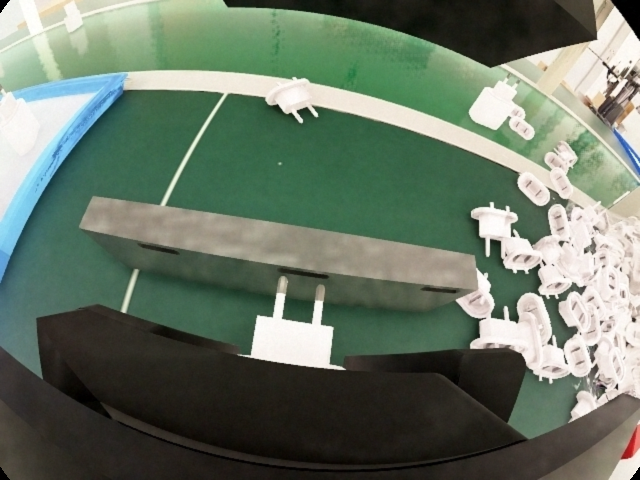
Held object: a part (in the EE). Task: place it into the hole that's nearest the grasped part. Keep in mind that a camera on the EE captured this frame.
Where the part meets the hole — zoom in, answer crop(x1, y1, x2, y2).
crop(220, 260, 370, 410)
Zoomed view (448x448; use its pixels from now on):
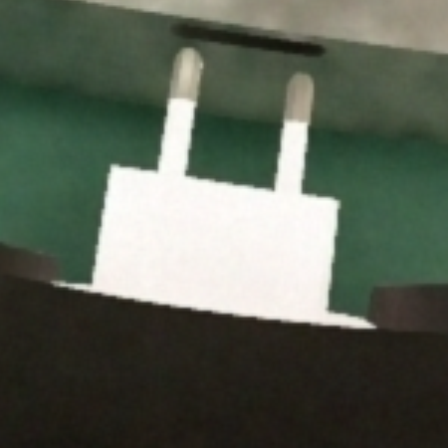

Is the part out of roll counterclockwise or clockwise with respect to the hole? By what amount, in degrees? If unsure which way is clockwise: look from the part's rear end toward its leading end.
Clockwise, 19°

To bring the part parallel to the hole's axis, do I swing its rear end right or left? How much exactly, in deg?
Right, 1°

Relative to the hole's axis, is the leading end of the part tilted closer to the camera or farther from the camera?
Closer

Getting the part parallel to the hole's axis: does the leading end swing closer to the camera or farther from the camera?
Farther

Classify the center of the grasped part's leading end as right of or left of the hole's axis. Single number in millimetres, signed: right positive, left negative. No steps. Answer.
+0.4

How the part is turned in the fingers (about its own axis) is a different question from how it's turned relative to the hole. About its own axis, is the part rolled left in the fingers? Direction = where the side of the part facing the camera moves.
No

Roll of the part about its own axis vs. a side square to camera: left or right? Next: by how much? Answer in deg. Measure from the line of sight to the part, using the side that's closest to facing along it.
Right, 23°

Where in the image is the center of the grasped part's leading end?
[247, 62]

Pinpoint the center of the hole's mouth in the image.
[247, 40]

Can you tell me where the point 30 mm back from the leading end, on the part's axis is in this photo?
[219, 272]

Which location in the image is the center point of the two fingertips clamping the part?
[209, 319]

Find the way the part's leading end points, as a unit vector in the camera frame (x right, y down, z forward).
[0.12, -0.93, 0.34]

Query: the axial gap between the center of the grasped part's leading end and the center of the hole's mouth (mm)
3.3 mm

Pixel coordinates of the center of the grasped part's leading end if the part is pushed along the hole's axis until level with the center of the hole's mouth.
[250, 41]

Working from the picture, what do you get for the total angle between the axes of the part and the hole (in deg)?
6°
